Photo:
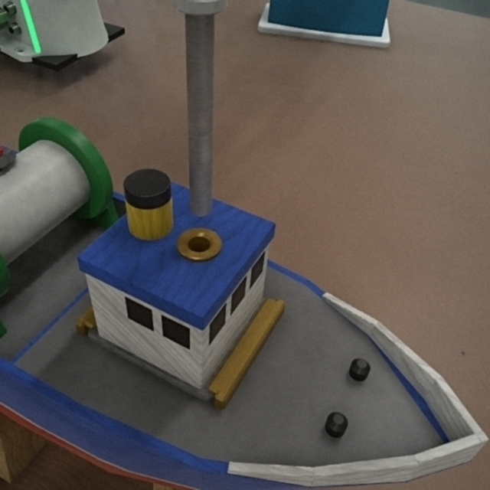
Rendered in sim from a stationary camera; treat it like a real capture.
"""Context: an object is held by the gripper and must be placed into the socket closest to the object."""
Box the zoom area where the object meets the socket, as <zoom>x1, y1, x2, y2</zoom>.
<zoom>160, 130, 300, 270</zoom>
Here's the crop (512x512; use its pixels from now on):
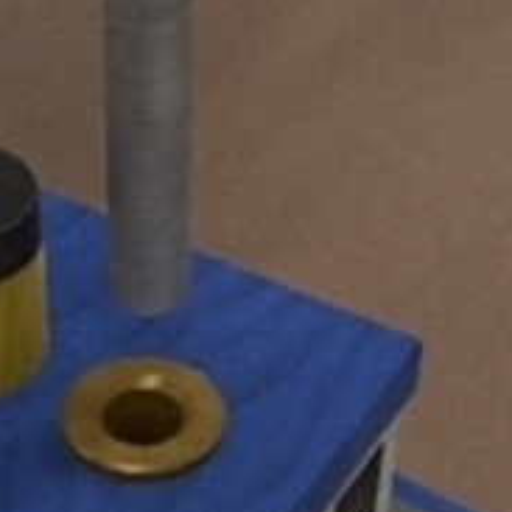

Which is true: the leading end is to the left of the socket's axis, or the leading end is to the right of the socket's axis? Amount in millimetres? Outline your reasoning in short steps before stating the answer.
Leading end at (150, 301), socket at (143, 409)
Gap along the axis ≈ 10.5 mm
Pushed straight in, it lands at (150, 378)
Its miss has a component of 6.4 px to the right
Scale that way ≈ 9.76 px/mm
Offset = 6.4 / 9.76 = 0.7 mm
=> Right, 0.7 mm

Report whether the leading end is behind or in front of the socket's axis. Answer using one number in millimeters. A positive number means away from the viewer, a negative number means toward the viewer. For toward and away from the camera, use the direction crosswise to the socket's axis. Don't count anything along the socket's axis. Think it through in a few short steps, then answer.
Leading end at (150, 301), socket at (143, 409)
Gap along the axis ≈ 10.5 mm
Pushed straight in, it lands at (150, 378)
Its miss has a component of 31.0 px away from the viewer
Scale that way ≈ 6.67 px/mm
Offset = 31.0 / 6.67 = 4.6 mm
=> +4.6

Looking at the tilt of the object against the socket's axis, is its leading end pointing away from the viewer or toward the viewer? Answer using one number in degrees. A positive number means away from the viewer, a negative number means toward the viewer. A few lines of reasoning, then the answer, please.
If it were straight, the object would be seen about 49° from end-on
It's seen about 50° from end-on
Its top leans 50 - 49 = 1° away from the viewer, so its leading end points toward the viewer
=> -1

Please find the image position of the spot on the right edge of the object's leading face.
(187, 301)

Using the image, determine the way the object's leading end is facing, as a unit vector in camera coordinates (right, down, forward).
[-0.05, 0.72, 0.69]
